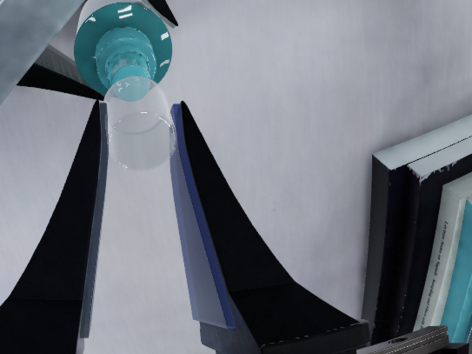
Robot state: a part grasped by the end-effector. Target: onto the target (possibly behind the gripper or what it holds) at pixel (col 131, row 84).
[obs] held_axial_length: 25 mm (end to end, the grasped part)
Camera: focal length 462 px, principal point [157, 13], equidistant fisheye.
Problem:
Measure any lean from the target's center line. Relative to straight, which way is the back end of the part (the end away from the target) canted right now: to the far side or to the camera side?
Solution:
Far side

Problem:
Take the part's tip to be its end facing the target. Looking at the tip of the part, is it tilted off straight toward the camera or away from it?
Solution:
Toward
